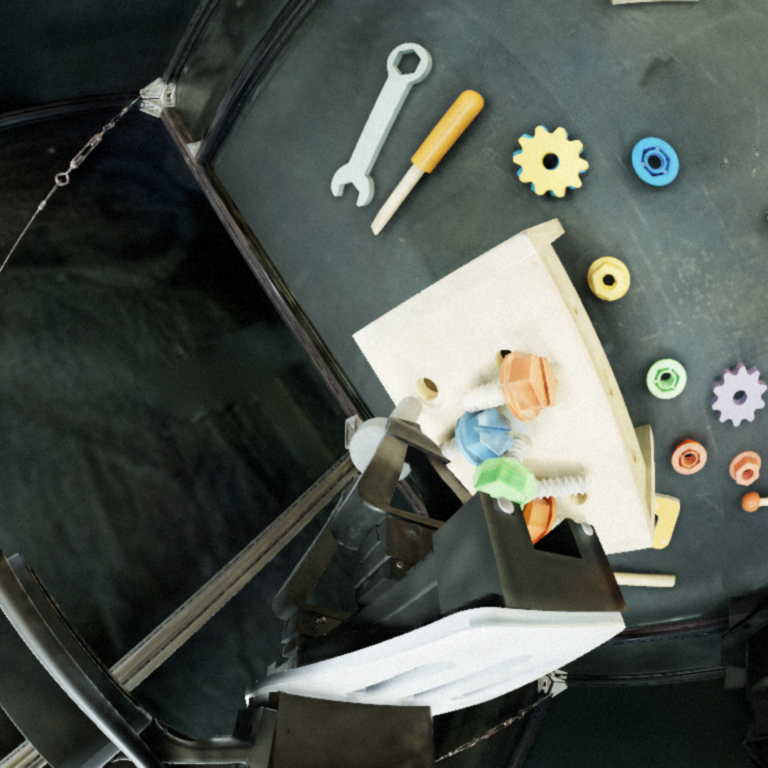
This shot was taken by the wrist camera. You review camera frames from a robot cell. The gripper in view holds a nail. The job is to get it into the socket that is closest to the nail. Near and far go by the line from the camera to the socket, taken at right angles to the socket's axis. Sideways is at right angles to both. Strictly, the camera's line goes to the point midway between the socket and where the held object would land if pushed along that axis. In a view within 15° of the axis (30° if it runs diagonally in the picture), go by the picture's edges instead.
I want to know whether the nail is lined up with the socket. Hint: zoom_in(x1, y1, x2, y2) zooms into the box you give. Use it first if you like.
zoom_in(370, 350, 470, 450)
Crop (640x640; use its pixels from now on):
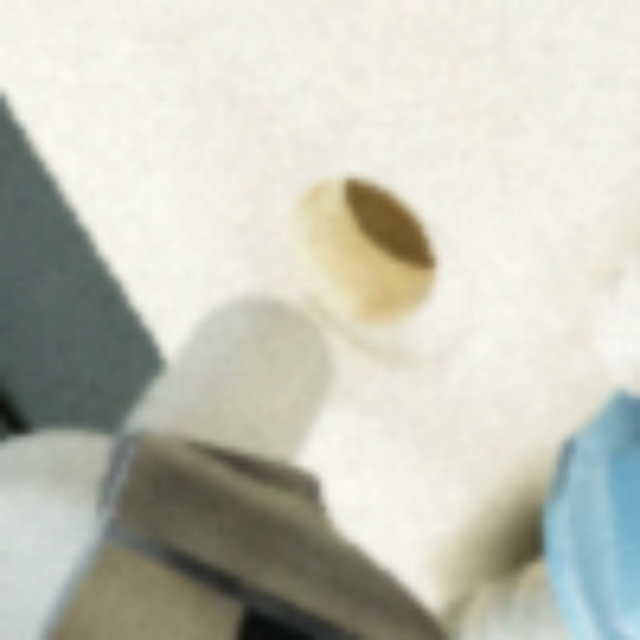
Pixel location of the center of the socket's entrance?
(361, 252)
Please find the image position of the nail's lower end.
(262, 362)
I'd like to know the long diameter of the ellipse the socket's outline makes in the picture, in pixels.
165 px
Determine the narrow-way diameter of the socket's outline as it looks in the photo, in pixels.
127 px
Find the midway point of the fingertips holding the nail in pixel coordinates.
(68, 635)
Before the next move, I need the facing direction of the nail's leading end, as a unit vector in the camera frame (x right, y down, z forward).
[0.33, -0.38, 0.86]
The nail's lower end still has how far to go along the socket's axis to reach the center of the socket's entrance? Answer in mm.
10.7 mm
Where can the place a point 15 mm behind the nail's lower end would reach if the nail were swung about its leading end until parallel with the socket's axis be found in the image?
(182, 444)
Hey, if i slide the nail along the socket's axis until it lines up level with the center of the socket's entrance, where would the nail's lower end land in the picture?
(315, 308)
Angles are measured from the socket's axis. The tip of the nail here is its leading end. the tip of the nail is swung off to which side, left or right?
left
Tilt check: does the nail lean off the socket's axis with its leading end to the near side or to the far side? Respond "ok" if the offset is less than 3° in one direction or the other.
far side
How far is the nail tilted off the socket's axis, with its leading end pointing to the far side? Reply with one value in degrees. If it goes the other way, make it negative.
+13
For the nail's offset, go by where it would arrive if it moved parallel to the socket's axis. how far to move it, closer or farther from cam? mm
closer, 8.9 mm
